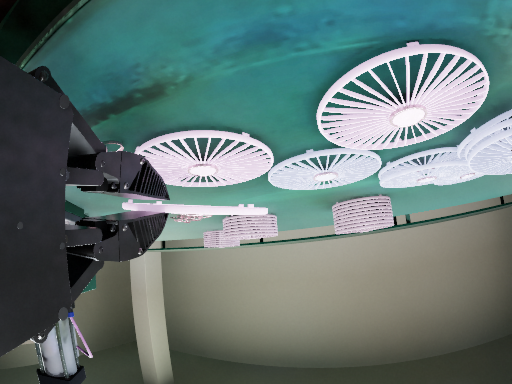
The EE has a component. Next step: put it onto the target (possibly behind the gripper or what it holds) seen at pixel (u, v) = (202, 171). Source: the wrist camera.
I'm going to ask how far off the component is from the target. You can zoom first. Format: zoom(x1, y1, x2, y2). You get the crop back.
zoom(90, 80, 300, 290)
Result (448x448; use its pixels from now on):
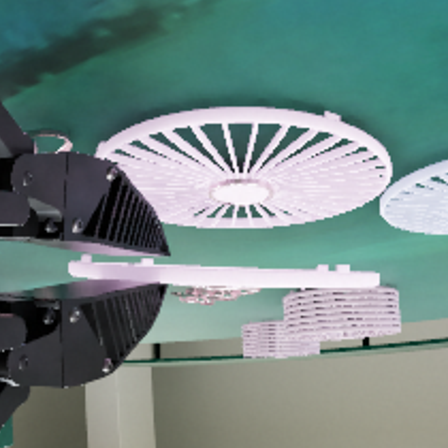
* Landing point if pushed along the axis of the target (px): (224, 197)

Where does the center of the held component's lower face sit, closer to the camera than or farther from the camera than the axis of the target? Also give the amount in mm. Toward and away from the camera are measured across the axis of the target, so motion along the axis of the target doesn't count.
Can't tell exactly from this view: probably between 0.0 mm and 13.0 mm farther. I'd look again from closer, or from another side.
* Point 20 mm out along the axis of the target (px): (241, 237)
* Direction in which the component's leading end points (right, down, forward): [0.03, -1.00, 0.06]

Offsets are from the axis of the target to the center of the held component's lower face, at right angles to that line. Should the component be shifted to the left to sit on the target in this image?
No

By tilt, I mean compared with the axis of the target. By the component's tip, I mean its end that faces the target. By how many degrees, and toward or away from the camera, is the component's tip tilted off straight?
12 degrees, toward the camera.

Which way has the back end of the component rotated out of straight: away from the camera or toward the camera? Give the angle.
Away from the camera, 12°
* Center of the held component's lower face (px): (224, 261)
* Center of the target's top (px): (240, 196)
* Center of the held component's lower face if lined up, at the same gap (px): (241, 260)
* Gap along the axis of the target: 30.6 mm
